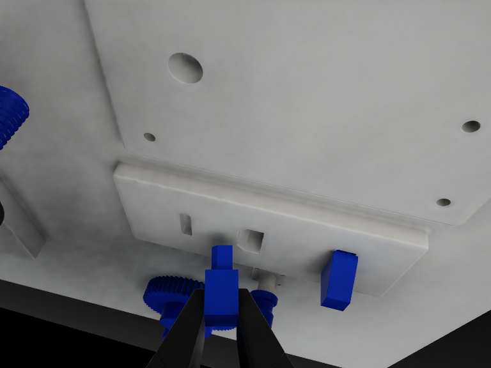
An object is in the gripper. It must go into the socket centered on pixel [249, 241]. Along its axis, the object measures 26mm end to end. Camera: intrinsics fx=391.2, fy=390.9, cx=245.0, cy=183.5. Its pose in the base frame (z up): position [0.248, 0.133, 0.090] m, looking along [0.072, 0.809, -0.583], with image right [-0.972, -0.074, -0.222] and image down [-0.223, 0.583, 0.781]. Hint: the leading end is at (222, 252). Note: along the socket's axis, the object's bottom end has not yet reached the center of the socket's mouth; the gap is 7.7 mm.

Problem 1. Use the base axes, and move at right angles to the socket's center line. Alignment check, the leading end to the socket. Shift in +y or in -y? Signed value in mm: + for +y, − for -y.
-0.2
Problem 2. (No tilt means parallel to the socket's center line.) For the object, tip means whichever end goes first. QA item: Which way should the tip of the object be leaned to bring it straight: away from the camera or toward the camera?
The tip should be leaned 4° away from the camera.
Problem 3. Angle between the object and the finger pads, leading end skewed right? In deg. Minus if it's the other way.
0
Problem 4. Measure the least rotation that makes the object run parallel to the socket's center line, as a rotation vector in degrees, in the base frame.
[5, 14, 0]
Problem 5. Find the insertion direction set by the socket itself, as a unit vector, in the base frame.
[0.00, 0.00, -1.00]
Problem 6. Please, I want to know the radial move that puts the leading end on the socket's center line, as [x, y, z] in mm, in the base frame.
[-9.5, -0.2, 0.0]
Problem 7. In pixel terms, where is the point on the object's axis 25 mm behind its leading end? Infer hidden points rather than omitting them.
(220, 317)
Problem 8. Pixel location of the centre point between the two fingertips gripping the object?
(224, 293)
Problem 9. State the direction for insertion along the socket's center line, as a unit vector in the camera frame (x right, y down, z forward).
[0.22, -0.78, 0.58]
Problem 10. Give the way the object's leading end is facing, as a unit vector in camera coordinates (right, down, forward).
[-0.02, -0.86, 0.51]
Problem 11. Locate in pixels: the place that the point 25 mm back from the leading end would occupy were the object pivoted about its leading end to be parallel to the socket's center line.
(204, 313)
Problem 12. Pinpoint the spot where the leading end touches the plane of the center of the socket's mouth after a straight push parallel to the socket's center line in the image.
(226, 236)
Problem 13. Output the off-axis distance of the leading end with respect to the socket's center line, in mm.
9.5 mm
